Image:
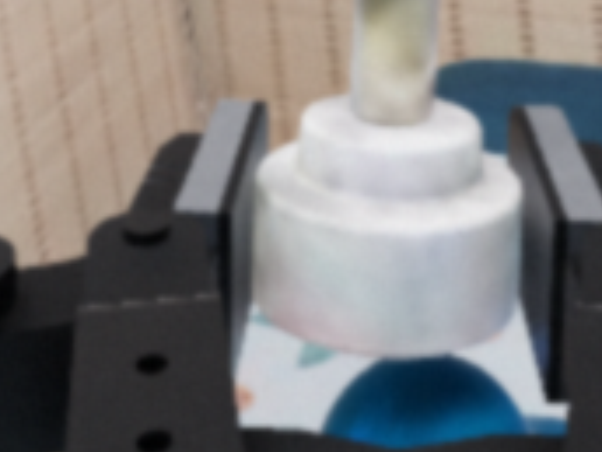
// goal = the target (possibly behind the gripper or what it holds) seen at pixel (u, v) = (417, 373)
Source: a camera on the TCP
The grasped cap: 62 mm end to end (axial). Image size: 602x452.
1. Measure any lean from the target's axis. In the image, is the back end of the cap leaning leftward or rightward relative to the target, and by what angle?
Rightward, 8°
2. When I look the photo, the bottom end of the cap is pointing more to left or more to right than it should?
left
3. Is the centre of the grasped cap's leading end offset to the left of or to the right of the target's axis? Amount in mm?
4 mm left
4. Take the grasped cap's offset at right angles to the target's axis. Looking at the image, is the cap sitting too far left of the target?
Yes
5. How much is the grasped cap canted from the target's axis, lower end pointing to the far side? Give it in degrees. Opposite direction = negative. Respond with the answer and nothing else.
-7
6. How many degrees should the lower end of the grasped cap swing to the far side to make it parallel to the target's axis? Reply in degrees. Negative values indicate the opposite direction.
7
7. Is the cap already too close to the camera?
No
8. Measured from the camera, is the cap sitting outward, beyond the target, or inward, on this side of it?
Outward
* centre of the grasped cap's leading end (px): (383, 291)
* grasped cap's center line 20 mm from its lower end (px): (390, 146)
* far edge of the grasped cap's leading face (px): (377, 235)
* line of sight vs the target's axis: 54°
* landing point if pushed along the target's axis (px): (388, 348)
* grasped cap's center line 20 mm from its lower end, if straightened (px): (370, 153)
